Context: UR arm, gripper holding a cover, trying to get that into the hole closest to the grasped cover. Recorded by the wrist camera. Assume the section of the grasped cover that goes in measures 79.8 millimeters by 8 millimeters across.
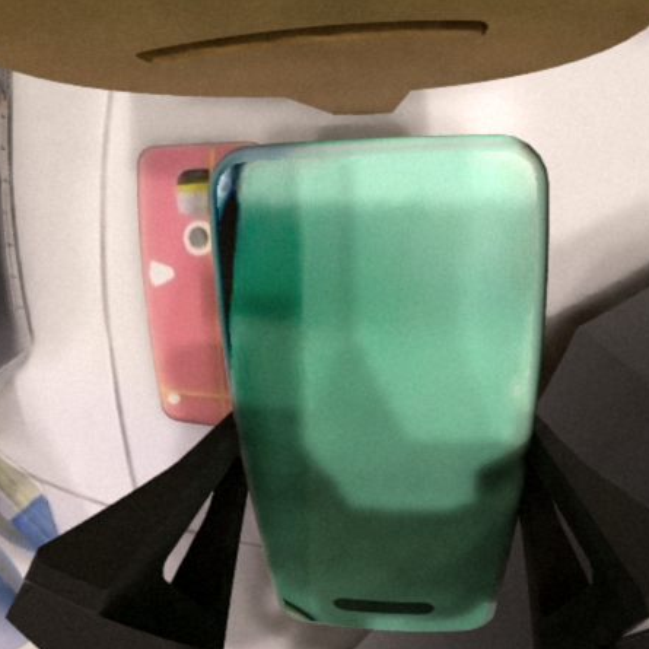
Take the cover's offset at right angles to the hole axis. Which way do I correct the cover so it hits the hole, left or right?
left
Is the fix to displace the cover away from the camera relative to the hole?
No
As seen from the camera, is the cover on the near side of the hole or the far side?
far
